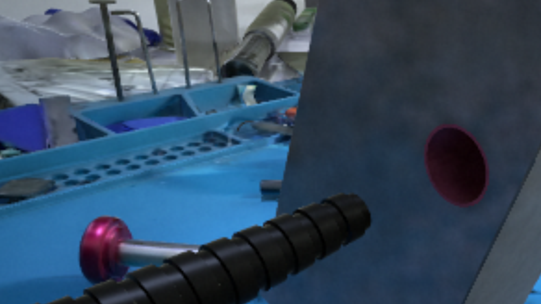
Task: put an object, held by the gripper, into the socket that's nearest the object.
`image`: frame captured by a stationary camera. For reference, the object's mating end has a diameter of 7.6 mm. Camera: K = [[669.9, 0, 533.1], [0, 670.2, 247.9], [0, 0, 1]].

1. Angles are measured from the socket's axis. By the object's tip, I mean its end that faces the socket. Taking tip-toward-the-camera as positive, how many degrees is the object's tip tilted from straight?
7 degrees
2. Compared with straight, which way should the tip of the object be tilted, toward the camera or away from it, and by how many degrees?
Away from the camera, 7°
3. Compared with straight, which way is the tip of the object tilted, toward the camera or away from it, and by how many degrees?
Toward the camera, 7°
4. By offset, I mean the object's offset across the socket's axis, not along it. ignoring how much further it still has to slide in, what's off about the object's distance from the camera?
it's too far
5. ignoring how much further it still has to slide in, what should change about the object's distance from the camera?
make it closer
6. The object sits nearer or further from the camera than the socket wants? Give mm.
Further, 1.3 mm.
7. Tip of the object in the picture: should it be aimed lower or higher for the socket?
lower
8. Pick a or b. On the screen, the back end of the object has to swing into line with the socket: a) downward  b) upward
b
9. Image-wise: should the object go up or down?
Up
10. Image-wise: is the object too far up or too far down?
Too far down
